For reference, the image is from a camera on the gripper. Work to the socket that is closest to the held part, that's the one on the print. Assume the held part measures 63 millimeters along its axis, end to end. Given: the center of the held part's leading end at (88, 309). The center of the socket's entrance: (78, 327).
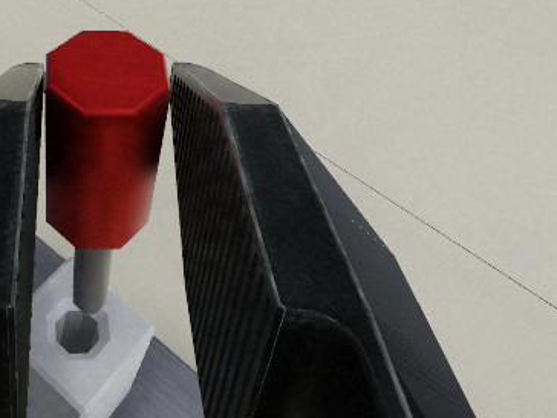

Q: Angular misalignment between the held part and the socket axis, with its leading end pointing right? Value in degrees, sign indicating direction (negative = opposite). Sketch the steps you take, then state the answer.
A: Leading end at (88, 309)
50 mm back along its center line: (101, 135)
If it were straight, that would be at (132, 139)
The difference has a component of 30.5 px left
At about 7.53 px/mm, that's 30.5 / 7.53 = 4.1 mm
Its top leans asin(4.1 / 50) = 5° that way, so its leading end points right
Final answer: 5
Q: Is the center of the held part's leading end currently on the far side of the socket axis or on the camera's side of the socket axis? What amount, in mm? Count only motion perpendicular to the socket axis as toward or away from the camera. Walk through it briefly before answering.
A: Leading end at (88, 309), socket at (78, 327)
Gap along the axis ≈ 17.9 mm
Pushed straight in, it lands at (78, 349)
Its miss has a component of 20.9 px towards the camera
Scale that way ≈ 4.83 px/mm
Offset = 20.9 / 4.83 = 4.3 mm
Final answer: camera's side, 4.3 mm
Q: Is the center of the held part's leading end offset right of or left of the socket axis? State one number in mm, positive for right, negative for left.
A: 1.1
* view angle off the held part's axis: 26°
